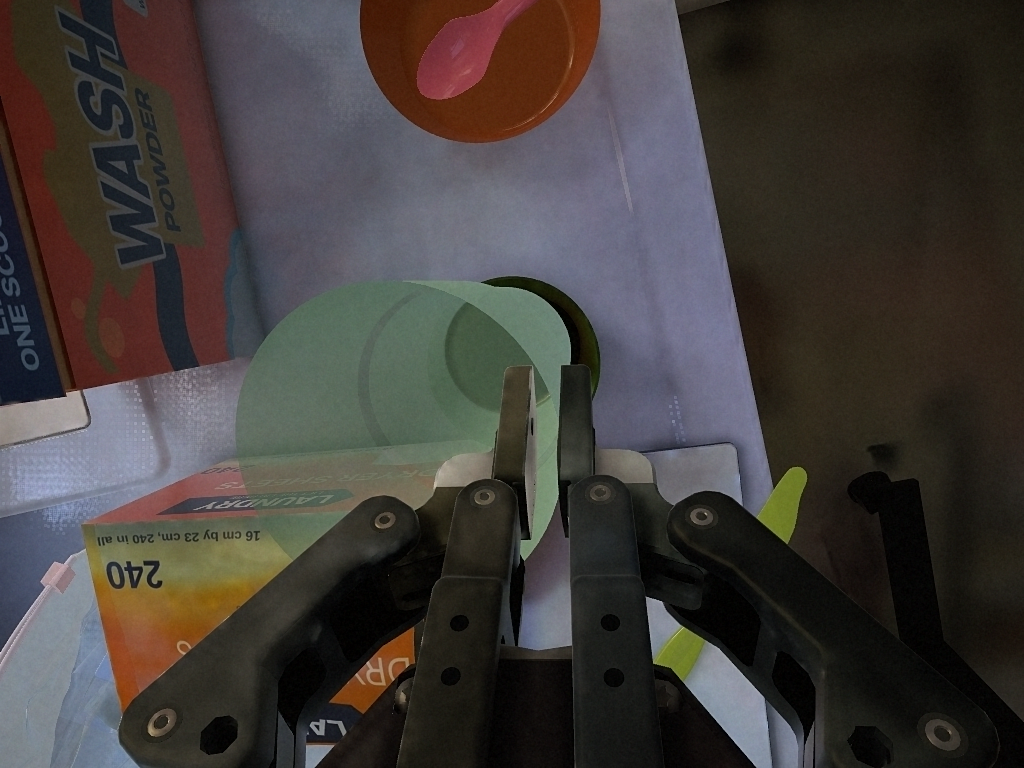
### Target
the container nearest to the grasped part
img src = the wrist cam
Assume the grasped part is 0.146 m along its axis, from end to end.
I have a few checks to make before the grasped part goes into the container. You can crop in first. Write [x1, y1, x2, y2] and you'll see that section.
[340, 160, 720, 540]
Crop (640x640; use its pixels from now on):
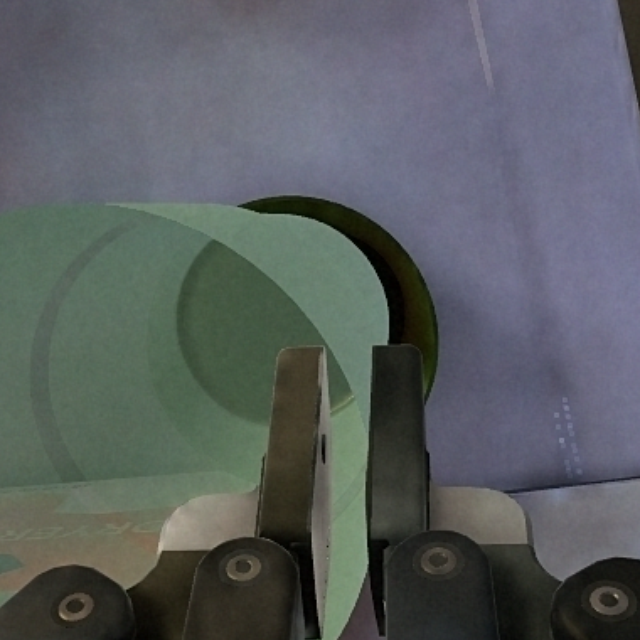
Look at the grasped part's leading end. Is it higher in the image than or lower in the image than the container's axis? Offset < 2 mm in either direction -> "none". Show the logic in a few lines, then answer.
Leading end at x=282, y=321, container at x=291, y=344
Gap along the axis ≈ 18.7 mm
Pushed straight in, it lands at x=290, y=315
Its miss has a component of 28.8 px up in the image
Scale that way ≈ 3.79 px/mm
Offset = 28.8 / 3.79 = 7.6 mm
Answer: higher
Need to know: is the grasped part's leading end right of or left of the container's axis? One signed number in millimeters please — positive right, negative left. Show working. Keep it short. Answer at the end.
Leading end at x=282, y=321, container at x=291, y=344
Gap along the axis ≈ 18.7 mm
Pushed straight in, it lands at x=290, y=315
Its miss has a component of 0.7 px left
Scale that way ≈ 3.78 px/mm
Offset = 0.7 / 3.78 = 0.2 mm
Answer: -0.2
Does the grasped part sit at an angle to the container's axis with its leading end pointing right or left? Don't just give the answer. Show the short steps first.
Leading end at x=282, y=321
50 mm back along its center line: x=239, y=359
If it were straight, that would be at x=257, y=340
The difference has a component of 18.4 px left
At about 4.75 px/mm, that's 18.4 / 4.75 = 3.9 mm
Its back end leans asin(3.9 / 50) = 4° that way, so its leading end points right
Answer: right
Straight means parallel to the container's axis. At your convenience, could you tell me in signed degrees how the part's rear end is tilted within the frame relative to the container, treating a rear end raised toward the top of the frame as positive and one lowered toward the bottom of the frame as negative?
-5°
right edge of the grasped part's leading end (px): x=388, y=323
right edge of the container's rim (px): x=434, y=345
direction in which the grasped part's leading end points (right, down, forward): [0.18, -0.20, 0.96]
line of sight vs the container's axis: 8 degrees
